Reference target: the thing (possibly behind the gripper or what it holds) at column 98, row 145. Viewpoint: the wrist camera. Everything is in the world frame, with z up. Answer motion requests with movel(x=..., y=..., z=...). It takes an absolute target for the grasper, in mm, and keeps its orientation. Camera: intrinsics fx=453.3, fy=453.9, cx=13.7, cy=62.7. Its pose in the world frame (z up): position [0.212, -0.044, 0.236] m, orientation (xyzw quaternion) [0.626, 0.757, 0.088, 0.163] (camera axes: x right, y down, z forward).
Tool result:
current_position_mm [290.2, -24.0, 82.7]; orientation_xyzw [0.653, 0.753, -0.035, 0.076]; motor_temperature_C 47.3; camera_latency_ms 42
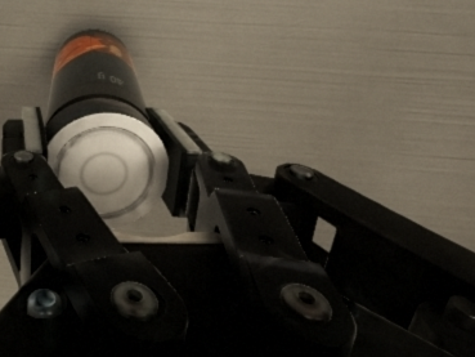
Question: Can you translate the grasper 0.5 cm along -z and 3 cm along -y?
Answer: movel(x=290.2, y=-54.0, z=77.7)
